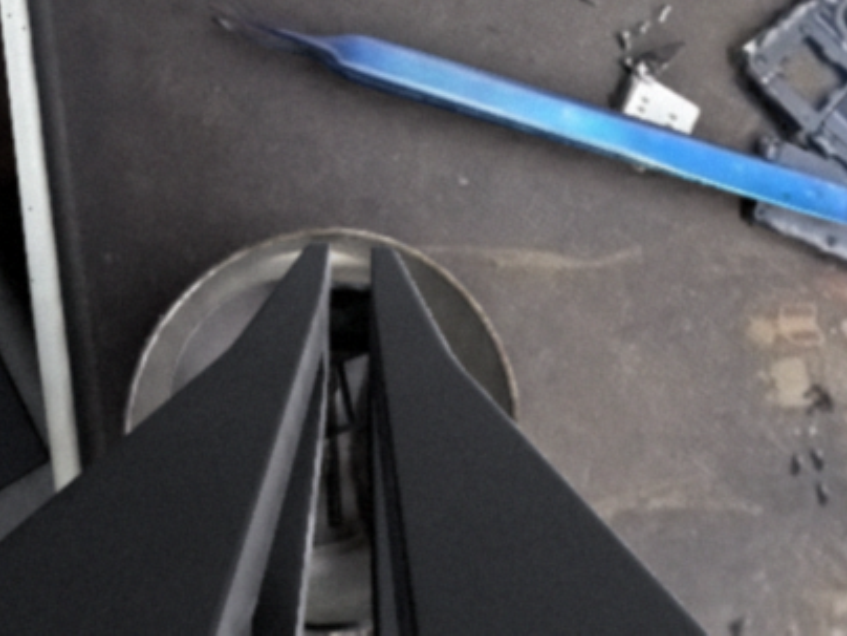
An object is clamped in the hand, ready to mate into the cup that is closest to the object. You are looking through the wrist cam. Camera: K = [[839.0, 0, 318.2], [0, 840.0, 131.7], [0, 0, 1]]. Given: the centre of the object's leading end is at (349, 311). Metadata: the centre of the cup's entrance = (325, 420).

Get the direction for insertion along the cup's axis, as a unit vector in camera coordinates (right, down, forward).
[-0.08, 0.28, 0.96]
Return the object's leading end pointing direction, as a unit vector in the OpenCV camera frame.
[0.02, 0.02, 1.00]
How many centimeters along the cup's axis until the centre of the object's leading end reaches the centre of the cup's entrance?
Hard to tell when looking along the axis: roughly 0.00 to 1.30 cm. A look from the side would help.
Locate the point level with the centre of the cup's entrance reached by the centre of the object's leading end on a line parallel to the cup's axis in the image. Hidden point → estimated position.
(348, 312)
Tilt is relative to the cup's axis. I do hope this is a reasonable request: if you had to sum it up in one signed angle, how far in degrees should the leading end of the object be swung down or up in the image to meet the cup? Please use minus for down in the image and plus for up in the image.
-15°
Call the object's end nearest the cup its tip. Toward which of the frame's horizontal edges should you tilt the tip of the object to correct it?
Toward the bottom edge
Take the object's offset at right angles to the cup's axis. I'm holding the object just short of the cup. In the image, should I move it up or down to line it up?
down
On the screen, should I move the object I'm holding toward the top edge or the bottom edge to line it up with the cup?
bottom
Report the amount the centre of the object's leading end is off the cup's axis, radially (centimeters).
1.57
